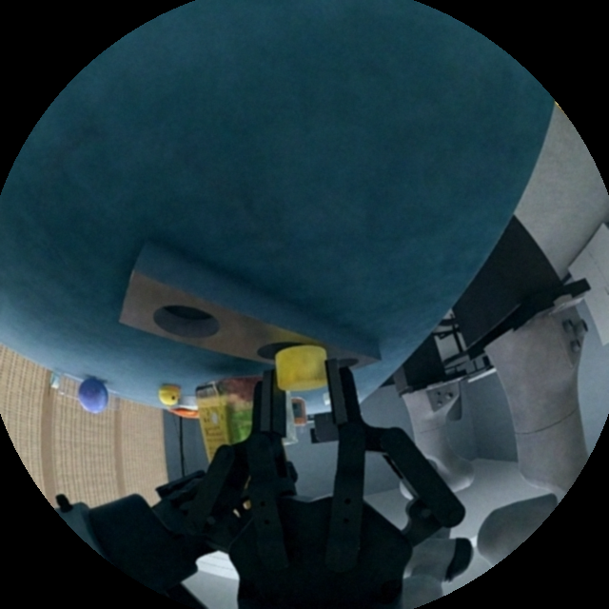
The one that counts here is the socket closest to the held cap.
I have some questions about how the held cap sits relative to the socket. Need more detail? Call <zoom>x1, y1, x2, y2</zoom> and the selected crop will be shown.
<zoom>240, 280, 400, 440</zoom>
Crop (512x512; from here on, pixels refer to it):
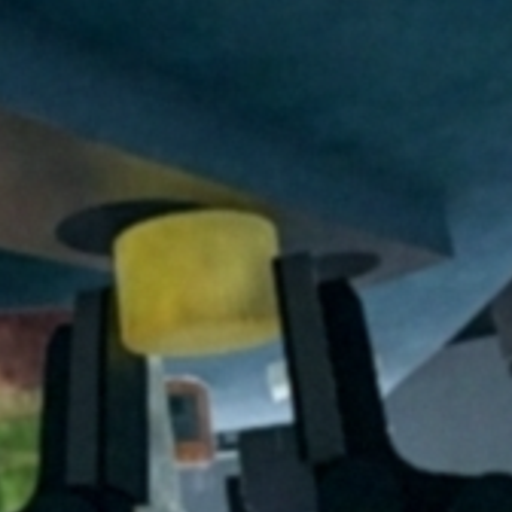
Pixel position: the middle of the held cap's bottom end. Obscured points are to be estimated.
(195, 239)
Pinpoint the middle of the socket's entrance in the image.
(140, 231)
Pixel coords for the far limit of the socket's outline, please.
(145, 256)
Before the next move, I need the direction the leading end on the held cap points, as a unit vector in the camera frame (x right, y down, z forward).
[-0.11, -0.85, 0.52]
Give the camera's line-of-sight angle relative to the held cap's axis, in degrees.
71
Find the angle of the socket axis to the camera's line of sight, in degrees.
71
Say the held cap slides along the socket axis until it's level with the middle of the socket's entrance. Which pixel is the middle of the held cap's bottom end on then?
(194, 232)
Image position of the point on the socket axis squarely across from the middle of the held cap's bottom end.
(140, 238)
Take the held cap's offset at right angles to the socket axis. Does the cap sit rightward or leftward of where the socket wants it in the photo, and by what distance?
Rightward, 10 mm
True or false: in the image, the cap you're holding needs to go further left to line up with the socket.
True
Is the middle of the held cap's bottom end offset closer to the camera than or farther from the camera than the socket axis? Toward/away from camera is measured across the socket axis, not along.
Farther
